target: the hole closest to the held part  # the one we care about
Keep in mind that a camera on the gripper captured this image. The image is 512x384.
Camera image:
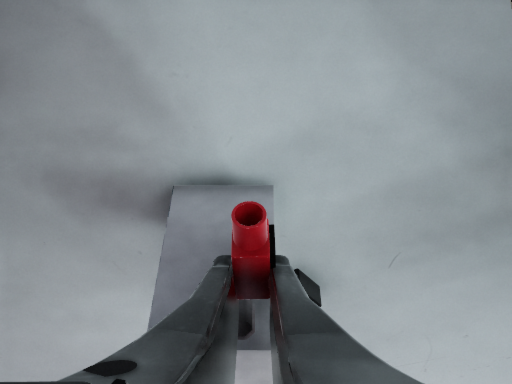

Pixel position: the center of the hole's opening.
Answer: (232, 315)

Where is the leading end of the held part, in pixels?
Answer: (255, 279)

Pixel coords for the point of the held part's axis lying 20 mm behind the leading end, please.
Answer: (253, 243)

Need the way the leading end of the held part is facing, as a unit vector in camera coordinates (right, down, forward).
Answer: [0.03, 0.66, 0.75]

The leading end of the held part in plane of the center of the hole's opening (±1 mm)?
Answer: no

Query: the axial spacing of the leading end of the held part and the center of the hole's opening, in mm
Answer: 20

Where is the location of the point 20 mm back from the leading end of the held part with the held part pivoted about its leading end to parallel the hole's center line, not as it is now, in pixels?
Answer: (254, 242)

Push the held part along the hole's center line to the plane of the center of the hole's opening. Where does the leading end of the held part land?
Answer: (256, 309)

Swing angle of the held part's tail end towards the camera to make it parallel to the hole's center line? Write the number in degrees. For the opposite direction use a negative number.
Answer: -0.6

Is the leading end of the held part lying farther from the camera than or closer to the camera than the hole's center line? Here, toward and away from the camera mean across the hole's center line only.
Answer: farther

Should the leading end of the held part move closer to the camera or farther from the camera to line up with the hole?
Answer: closer
